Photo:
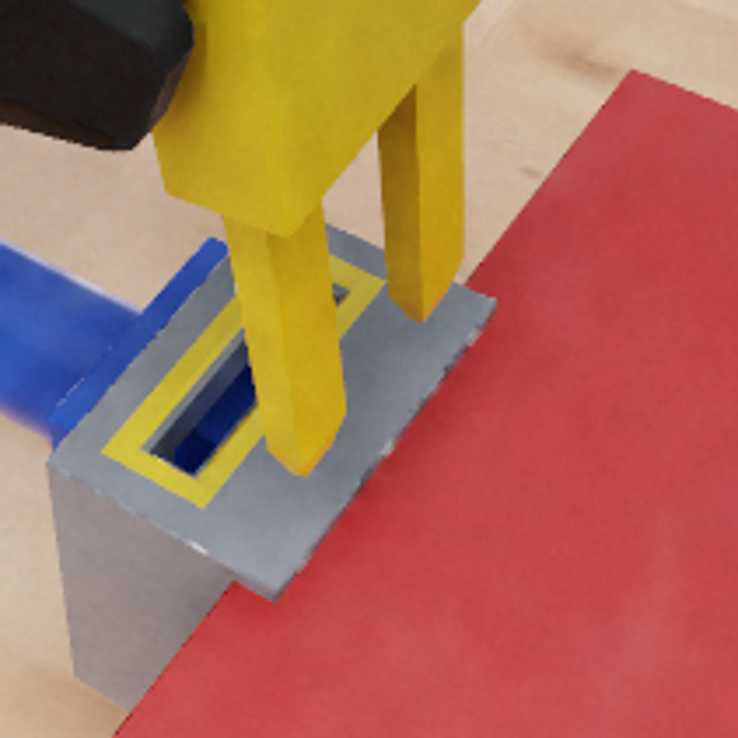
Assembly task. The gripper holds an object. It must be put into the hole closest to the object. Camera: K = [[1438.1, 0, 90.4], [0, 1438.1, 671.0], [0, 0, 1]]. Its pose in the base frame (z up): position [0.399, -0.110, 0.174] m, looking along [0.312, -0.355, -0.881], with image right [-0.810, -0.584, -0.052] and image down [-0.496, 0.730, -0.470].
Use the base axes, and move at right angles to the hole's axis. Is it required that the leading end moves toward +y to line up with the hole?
no

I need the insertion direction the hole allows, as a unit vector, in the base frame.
[0.00, 0.00, -1.00]

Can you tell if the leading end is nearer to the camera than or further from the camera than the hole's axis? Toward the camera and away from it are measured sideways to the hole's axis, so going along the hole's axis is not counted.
nearer

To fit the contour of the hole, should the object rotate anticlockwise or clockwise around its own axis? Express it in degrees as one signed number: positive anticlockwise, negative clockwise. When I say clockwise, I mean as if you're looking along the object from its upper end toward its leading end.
+1

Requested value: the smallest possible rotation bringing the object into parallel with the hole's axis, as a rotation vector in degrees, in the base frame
[5, -8, 0]

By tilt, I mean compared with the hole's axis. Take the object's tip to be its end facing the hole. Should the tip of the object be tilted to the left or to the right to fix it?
The tip should be tilted to the left.
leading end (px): (370, 380)
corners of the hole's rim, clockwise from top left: (294, 262), (349, 288), (195, 476), (139, 445)
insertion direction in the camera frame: [0.05, 0.47, 0.88]
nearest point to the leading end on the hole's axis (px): (252, 288)
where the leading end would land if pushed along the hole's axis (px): (357, 452)
